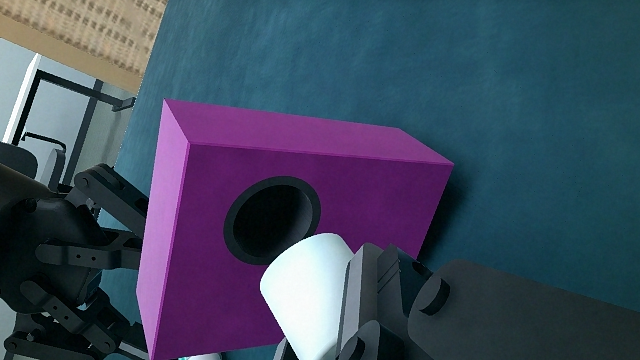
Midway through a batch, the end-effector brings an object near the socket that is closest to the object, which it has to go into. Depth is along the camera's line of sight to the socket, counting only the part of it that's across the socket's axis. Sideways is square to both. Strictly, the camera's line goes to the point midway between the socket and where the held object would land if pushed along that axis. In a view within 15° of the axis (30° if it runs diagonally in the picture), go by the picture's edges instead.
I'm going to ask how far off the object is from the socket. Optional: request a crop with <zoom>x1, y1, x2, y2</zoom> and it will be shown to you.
<zoom>160, 90, 410, 340</zoom>
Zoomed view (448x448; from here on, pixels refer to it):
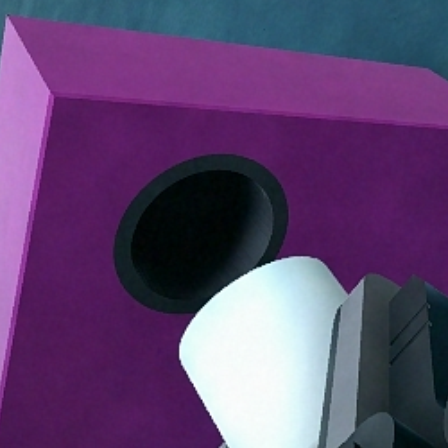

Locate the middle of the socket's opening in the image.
(204, 237)

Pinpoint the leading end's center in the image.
(256, 316)

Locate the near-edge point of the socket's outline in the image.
(169, 185)

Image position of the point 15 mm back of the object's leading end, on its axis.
(311, 400)

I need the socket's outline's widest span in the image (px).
152 px

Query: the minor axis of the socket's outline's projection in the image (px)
117 px

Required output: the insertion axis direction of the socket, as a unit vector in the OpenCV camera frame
[-0.43, -0.45, 0.78]

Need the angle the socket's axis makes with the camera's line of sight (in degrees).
38.9°

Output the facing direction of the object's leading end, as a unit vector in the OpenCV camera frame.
[-0.51, -0.65, 0.56]

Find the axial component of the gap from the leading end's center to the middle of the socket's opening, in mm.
25.4 mm

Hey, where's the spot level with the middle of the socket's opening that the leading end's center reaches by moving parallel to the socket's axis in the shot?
(195, 227)

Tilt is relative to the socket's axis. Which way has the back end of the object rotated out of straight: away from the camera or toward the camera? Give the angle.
Away from the camera, 18.1°

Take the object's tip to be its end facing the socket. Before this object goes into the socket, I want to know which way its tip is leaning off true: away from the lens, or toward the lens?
Toward the lens

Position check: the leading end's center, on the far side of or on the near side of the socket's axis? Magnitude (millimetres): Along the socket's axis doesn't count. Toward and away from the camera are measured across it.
Near side, 2.8 mm

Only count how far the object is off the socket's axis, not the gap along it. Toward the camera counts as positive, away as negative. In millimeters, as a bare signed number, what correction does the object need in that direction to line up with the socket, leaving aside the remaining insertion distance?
-2.8
